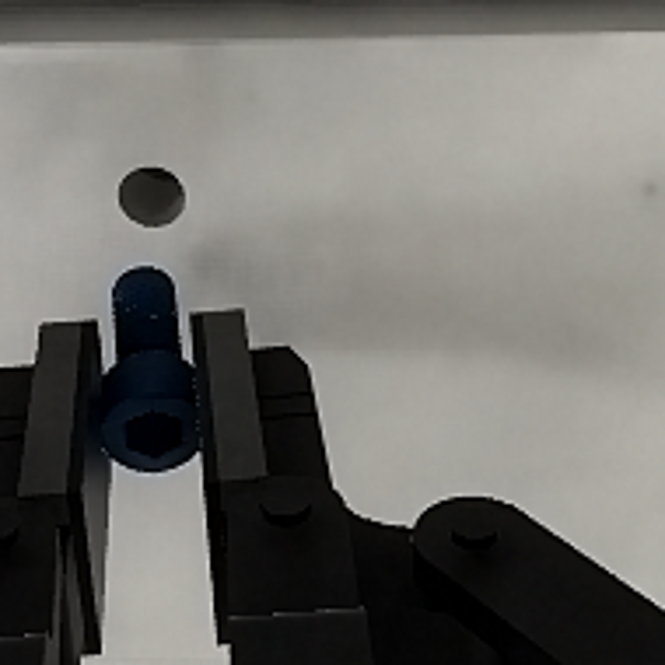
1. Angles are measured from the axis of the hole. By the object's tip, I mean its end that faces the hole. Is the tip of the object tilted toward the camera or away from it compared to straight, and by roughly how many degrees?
Toward the camera, 4°

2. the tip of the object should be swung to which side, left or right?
right

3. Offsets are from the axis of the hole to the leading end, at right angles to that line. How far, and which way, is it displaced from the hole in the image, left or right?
2.0 mm right

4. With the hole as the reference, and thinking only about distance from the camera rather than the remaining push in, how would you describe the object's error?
Further from the camera than the target

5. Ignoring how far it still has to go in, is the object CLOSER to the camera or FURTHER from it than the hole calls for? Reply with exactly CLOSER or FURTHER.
FURTHER

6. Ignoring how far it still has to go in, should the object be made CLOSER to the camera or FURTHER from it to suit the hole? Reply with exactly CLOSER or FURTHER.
CLOSER
